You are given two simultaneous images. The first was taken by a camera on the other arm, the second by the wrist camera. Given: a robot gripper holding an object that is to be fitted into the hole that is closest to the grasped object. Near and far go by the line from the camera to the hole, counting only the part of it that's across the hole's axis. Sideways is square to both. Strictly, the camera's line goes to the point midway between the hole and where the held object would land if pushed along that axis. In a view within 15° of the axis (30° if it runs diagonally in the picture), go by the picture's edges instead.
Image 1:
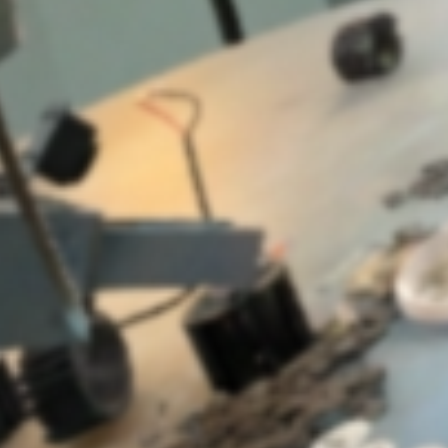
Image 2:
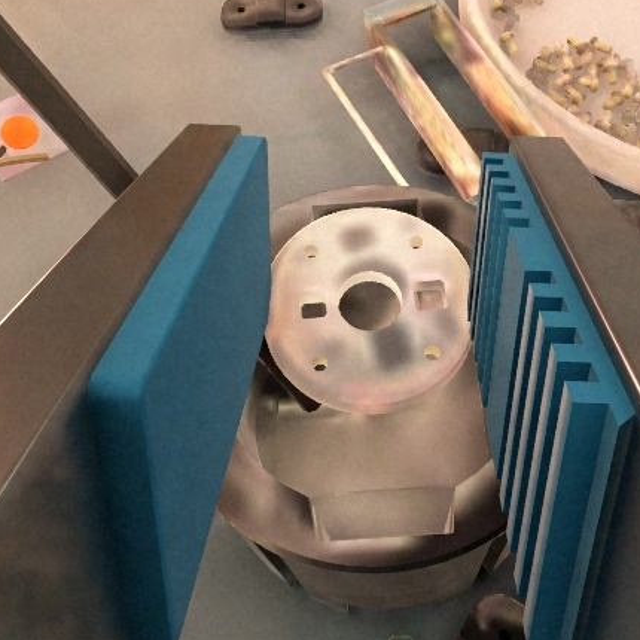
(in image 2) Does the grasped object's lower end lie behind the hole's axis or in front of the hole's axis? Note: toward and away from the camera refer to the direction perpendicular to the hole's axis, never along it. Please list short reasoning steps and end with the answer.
Image 2: bottom at [369, 309], hole at [373, 349]
Image 1: bottom at [236, 278], hole at [231, 289]
Let g be the gap along the axis, d the offset away from image 2's camera, and s the offset to the right in image 2
s ≈ 0.0 mm
In image 2 it looks 4.7 mm out along the axis: 0.42 g + 0.91 d = 4.7
In image 1 it looks 2.8 mm out along the axis: 0.96 g + 0.11 d - 0.24 s = 2.8
Solving: g = 2.5 mm, d = 4.0 mm
So: behind

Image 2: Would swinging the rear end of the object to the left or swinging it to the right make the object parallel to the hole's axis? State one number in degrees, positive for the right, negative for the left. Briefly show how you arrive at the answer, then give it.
Bottom at [369, 309]
10 mm back along its center line: [370, 274]
If it were straight, that would be at [365, 266]
The difference has a component of 4.0 px to the right
At about 9.16 px/mm, that's 4.0 / 9.16 = 0.4 mm
Its rear end leans asin(0.4 / 10) = 2° that way, so its bottom points to the left
So: -2

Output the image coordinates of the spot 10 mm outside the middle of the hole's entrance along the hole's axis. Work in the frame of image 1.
[222, 268]

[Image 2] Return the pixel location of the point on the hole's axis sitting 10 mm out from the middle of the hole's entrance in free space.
[369, 310]

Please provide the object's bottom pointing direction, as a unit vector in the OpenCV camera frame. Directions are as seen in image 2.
[-0.01, 0.44, 0.90]

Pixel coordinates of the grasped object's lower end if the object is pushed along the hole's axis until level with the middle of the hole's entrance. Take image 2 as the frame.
[370, 319]

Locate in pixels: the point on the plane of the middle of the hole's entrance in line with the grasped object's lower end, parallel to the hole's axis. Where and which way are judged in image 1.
[238, 283]

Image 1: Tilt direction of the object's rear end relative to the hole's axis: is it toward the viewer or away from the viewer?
toward

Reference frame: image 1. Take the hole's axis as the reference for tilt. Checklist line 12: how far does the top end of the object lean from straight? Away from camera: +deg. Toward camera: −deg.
-5°
